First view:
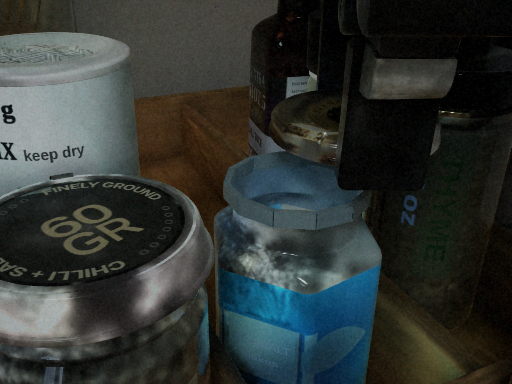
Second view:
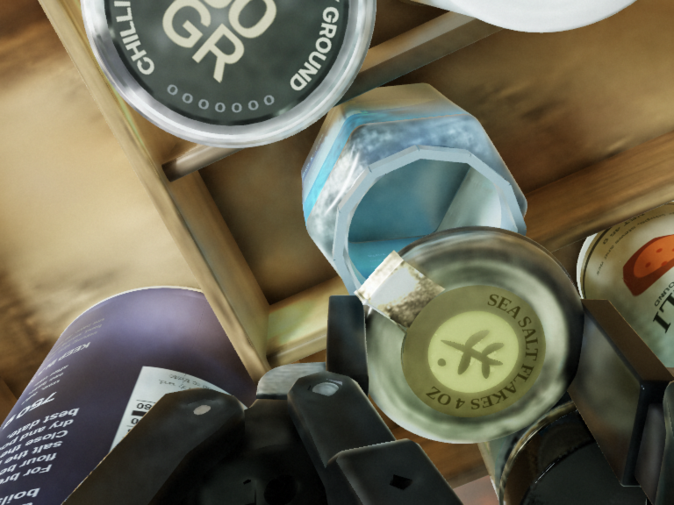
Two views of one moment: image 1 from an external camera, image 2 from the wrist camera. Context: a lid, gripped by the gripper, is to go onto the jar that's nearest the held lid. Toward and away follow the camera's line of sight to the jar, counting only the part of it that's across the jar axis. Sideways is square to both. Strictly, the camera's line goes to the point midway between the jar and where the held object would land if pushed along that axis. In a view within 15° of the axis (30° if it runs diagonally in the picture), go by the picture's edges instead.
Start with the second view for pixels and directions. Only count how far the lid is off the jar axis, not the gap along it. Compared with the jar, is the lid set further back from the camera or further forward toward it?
Further back
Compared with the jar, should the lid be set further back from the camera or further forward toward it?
Further forward
